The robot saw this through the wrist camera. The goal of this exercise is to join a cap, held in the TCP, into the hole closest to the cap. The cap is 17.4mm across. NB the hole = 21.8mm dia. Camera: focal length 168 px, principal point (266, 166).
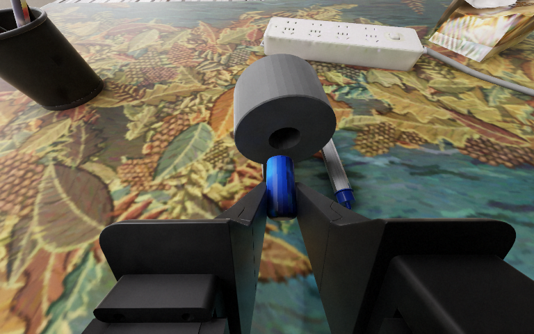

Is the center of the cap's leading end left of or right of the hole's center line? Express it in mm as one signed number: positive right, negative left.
-5.8
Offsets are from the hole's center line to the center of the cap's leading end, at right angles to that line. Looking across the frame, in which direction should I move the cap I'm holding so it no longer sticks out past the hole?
To the right.
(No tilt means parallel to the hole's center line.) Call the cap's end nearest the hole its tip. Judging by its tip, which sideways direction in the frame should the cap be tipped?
Left
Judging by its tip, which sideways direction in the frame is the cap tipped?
Right
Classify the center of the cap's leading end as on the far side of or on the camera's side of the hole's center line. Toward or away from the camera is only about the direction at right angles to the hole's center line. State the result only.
Far side
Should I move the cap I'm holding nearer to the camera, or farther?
I should move it nearer.
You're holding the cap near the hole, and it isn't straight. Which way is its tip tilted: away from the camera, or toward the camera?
toward
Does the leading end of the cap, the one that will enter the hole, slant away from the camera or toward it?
toward
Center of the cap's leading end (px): (280, 161)
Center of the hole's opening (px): (284, 139)
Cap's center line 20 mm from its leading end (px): (281, 191)
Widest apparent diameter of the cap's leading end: 27 px
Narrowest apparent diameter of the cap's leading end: 13 px
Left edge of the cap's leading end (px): (266, 162)
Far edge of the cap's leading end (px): (281, 167)
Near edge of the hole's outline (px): (283, 127)
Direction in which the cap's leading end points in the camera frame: [0.00, -0.90, 0.44]
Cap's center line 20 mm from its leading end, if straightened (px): (285, 190)
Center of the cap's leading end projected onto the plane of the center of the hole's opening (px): (277, 146)
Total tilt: 8°
